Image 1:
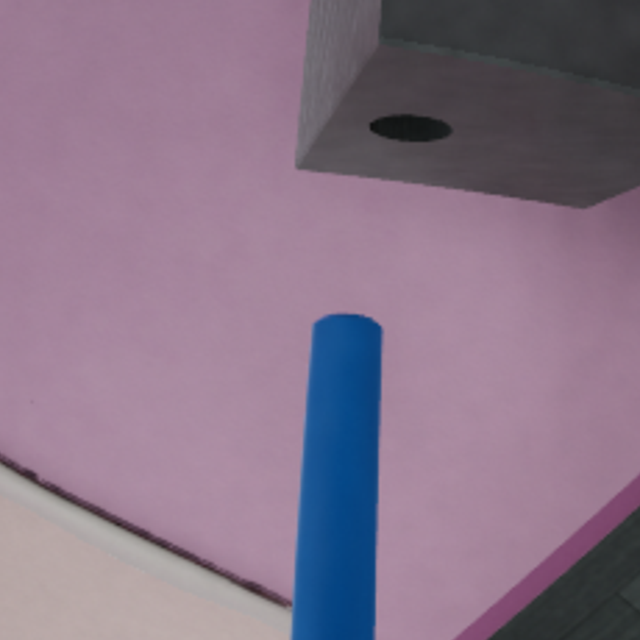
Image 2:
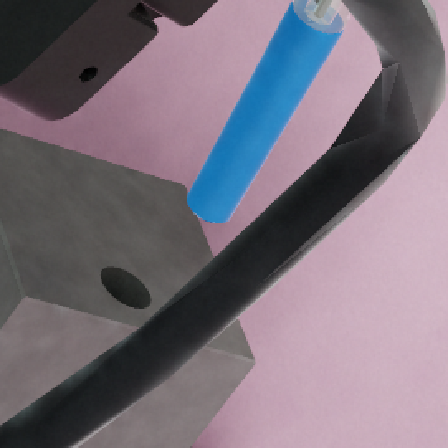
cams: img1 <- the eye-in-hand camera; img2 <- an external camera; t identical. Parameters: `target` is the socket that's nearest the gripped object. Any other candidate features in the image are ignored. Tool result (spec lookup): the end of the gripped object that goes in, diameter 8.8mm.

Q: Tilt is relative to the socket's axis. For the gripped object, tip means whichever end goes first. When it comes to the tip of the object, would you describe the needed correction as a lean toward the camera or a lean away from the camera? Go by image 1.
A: Toward
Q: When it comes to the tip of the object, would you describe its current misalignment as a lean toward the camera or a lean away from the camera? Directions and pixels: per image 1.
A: Away
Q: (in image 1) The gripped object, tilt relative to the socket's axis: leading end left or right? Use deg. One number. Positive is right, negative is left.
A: 0
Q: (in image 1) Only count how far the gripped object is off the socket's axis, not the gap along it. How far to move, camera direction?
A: 2 mm away from the camera.
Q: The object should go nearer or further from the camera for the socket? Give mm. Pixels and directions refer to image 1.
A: Further, 2 mm.
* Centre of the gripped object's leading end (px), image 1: (347, 320)
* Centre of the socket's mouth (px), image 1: (410, 129)
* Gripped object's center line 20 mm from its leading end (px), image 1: (338, 503)
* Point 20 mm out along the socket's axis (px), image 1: (400, 297)
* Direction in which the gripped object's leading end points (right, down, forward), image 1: [0.04, -0.99, 0.10]
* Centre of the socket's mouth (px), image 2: (126, 287)
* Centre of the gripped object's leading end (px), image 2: (207, 209)
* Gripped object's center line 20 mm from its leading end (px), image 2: (260, 117)
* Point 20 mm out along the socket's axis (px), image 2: (190, 200)
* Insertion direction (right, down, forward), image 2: [-0.53, 0.72, 0.44]
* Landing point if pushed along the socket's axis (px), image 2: (131, 312)
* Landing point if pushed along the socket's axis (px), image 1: (361, 119)
